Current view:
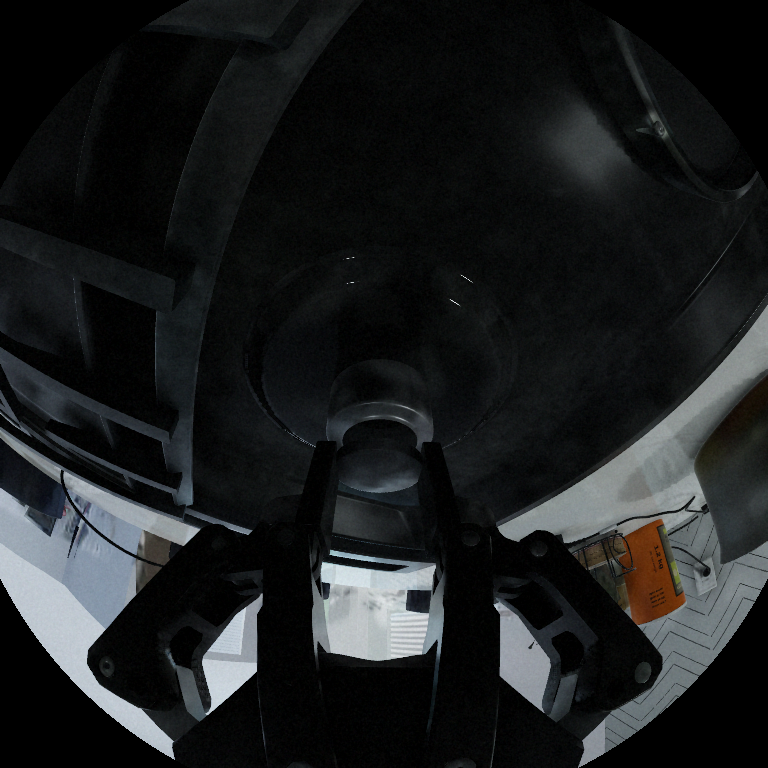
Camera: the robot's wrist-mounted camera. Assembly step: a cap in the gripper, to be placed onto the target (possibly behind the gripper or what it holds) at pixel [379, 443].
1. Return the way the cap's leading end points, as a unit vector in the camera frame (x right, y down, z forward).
[0.01, -0.70, 0.72]
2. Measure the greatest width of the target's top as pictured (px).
80 px
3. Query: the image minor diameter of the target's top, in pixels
45 px
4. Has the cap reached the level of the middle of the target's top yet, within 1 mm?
No
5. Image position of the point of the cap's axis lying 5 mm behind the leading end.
(378, 472)
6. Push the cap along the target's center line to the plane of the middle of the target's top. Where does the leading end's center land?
(378, 442)
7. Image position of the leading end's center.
(378, 461)
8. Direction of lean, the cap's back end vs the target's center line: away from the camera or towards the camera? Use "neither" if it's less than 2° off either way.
neither
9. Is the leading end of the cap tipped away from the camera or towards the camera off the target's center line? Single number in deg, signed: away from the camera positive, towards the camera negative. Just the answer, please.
-1
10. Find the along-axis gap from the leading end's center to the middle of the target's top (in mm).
9.1 mm
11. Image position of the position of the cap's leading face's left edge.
(334, 460)
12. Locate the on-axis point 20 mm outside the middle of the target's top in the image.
(379, 486)
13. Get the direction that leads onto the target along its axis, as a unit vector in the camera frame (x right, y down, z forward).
[0.00, -0.69, 0.72]
